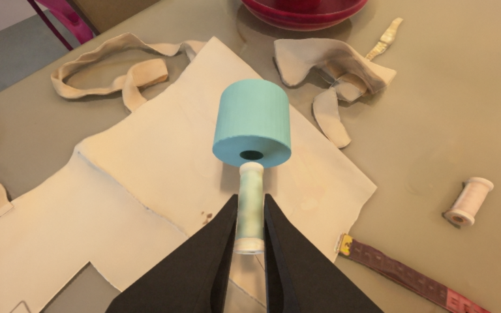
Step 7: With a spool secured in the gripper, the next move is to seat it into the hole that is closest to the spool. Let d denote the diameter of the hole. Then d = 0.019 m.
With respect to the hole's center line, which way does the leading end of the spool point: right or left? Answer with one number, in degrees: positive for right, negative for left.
-1

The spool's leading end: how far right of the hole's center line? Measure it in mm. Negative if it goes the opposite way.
0.6

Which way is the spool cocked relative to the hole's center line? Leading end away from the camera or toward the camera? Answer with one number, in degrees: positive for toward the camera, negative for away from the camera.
-12

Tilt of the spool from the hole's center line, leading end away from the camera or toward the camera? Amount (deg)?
away, 12°
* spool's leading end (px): x=251, y=167
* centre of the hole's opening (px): x=251, y=155
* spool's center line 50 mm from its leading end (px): x=249, y=239
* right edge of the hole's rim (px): x=263, y=156
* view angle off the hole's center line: 66°
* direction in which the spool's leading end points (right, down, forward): [0.03, -0.81, 0.58]
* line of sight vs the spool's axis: 58°
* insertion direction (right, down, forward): [0.05, -0.91, 0.40]
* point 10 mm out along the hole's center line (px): x=250, y=167
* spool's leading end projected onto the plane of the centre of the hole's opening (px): x=252, y=155
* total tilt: 12°
